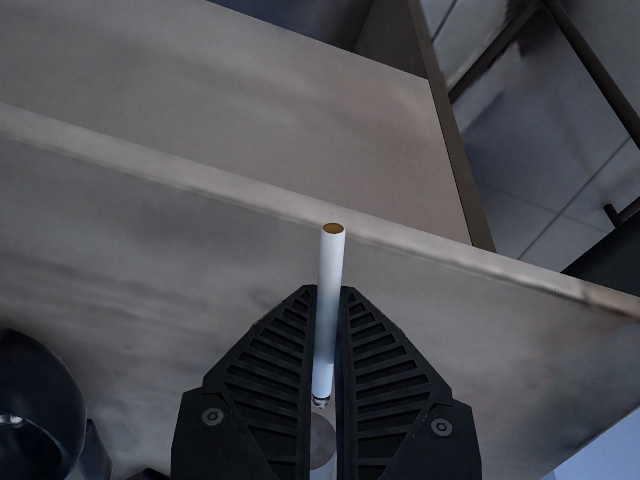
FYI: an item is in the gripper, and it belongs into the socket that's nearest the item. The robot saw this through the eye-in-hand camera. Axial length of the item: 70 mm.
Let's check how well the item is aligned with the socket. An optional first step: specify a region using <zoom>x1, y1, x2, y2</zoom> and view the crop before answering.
<zoom>240, 330, 390, 480</zoom>
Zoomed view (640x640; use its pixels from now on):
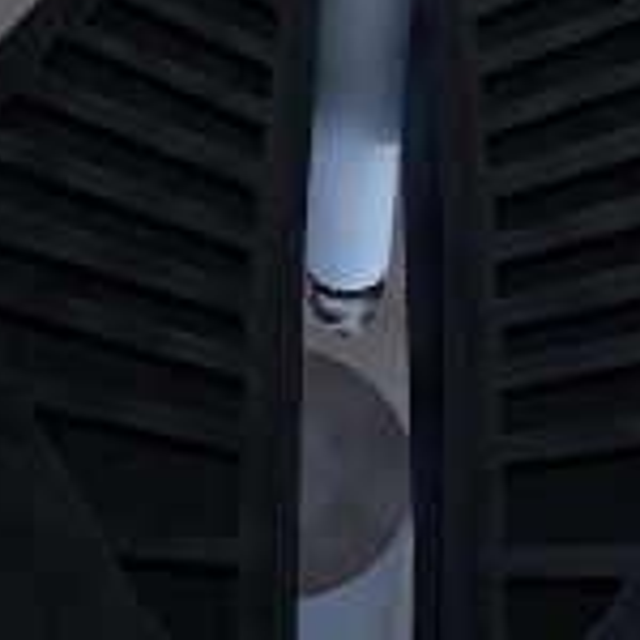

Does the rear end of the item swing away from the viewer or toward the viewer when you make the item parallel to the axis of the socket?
toward

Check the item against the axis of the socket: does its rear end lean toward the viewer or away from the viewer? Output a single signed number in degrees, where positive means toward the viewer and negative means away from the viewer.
-8

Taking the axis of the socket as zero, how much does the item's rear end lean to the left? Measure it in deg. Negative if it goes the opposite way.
1

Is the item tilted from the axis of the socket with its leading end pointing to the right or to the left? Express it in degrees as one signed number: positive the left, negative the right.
-1
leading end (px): (341, 320)
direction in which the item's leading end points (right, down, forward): [-0.05, 0.83, 0.55]
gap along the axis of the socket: 23 mm
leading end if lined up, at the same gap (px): (290, 318)
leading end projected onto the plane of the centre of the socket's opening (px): (325, 469)
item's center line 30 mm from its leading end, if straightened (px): (367, 84)
